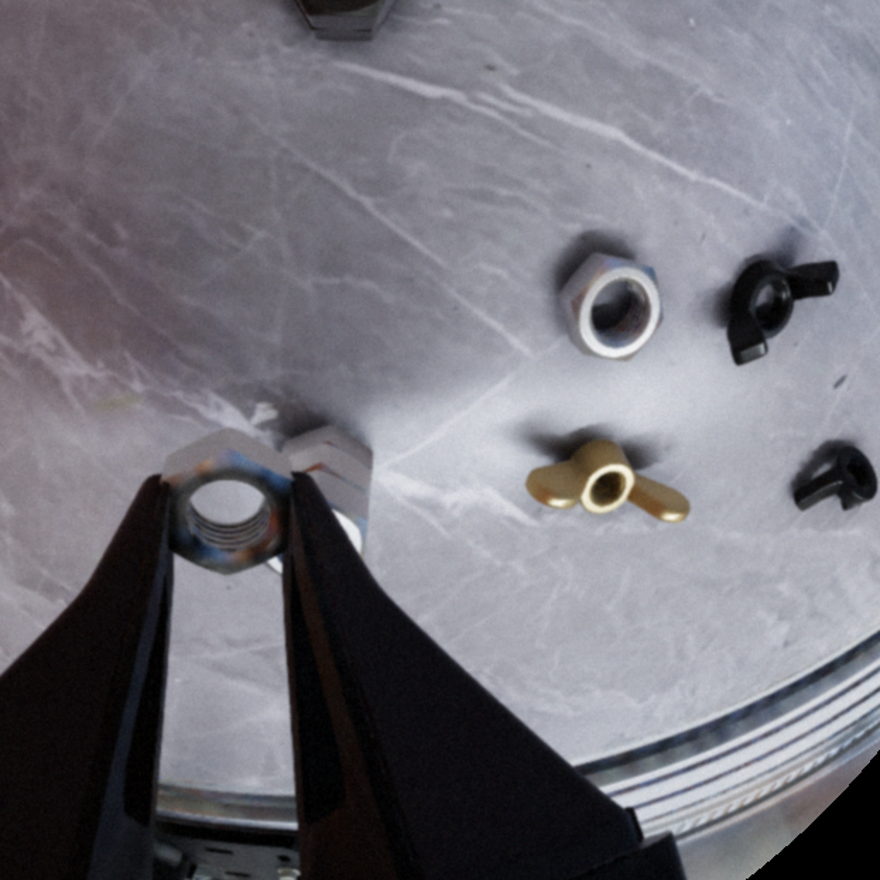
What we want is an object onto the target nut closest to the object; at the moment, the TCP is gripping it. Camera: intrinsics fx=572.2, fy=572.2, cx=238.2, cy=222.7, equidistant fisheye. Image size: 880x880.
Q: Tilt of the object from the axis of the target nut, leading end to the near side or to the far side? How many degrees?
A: 8° to the far side

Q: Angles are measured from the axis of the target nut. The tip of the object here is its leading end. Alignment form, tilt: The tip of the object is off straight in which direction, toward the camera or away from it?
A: The tip is off straight by 8° away from the camera.

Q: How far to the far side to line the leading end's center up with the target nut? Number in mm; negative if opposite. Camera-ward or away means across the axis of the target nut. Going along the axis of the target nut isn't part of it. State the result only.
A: 14.6

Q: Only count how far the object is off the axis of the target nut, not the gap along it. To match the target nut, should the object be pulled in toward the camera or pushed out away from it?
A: Pushed out
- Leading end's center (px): (227,487)
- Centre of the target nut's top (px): (308,546)
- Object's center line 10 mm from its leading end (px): (227,513)
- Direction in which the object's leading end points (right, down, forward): [-0.03, -0.02, 1.00]
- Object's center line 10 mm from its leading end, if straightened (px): (212,515)
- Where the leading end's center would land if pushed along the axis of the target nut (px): (238,465)
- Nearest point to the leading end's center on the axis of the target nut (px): (302,571)
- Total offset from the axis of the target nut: 24.2 mm
